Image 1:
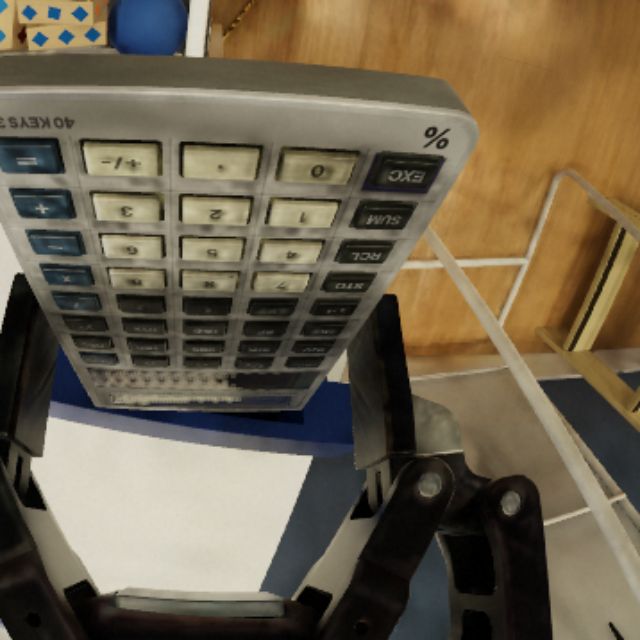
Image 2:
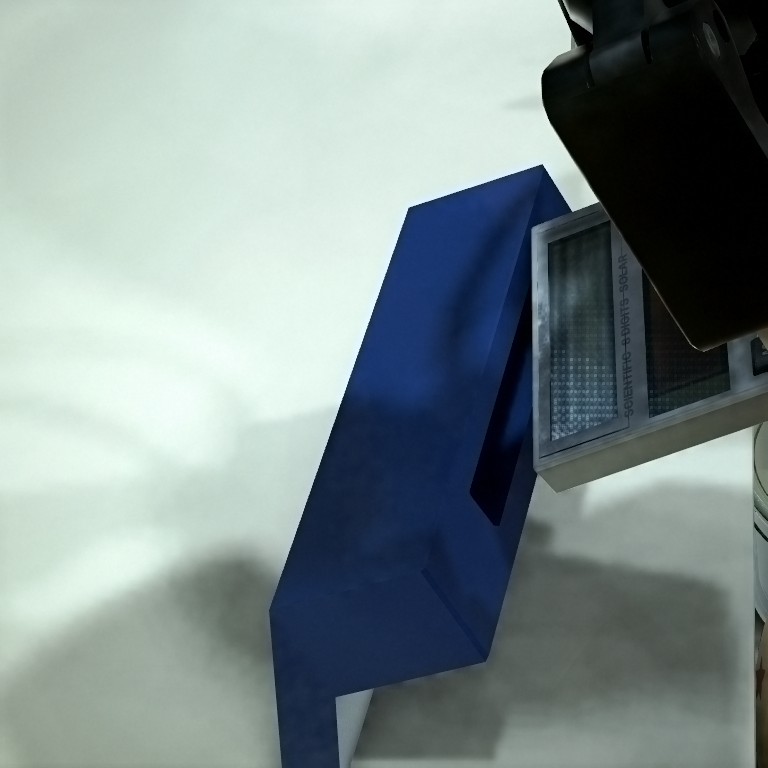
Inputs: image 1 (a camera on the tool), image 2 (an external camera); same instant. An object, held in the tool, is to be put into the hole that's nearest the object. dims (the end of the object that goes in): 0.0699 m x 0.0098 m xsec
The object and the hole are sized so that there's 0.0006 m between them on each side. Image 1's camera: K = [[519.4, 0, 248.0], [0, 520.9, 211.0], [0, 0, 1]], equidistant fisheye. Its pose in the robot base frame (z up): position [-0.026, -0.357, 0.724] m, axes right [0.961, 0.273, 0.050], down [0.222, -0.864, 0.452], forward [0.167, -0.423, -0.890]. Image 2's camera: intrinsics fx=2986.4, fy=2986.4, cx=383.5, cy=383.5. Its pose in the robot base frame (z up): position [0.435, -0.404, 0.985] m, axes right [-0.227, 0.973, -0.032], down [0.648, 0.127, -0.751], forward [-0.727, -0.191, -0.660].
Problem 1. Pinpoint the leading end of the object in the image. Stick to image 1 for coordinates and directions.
[198, 398]
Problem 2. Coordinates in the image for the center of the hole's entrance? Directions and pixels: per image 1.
[208, 397]
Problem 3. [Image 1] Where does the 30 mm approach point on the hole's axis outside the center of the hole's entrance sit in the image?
[228, 375]
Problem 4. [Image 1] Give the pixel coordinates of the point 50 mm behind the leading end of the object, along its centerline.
[203, 343]
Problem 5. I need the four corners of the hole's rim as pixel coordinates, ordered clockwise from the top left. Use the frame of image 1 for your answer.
[110, 365], [304, 396], [303, 424], [105, 395]
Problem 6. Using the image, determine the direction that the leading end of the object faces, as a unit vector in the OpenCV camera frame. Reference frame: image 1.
[-0.11, 0.60, 0.80]
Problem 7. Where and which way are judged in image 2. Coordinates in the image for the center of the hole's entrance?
[518, 387]
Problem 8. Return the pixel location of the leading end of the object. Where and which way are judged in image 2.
[541, 358]
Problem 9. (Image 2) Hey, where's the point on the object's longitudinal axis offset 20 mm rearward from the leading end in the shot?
[634, 324]
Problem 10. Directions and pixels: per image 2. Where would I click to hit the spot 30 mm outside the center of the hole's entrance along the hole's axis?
[654, 349]
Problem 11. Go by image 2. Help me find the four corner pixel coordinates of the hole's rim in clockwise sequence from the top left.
[538, 253], [563, 292], [497, 533], [469, 492]
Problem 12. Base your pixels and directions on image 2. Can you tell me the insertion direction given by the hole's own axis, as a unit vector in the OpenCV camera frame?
[-0.84, 0.25, 0.48]
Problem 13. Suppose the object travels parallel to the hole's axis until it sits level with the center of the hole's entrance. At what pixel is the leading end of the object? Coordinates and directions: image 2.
[517, 365]
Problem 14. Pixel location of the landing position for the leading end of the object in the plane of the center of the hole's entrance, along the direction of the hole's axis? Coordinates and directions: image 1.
[196, 402]
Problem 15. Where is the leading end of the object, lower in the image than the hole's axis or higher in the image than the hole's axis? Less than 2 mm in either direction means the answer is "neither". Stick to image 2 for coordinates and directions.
higher
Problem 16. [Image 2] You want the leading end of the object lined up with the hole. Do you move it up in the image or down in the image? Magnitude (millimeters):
down, 4.3 mm
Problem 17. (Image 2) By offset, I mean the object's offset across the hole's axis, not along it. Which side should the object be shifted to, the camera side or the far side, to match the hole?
The camera side, 2.2 mm.
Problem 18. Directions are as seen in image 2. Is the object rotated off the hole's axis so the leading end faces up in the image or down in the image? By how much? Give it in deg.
down, 4 degrees
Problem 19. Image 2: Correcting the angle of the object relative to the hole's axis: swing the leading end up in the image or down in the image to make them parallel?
up
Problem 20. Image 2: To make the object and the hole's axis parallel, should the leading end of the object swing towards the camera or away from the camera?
away
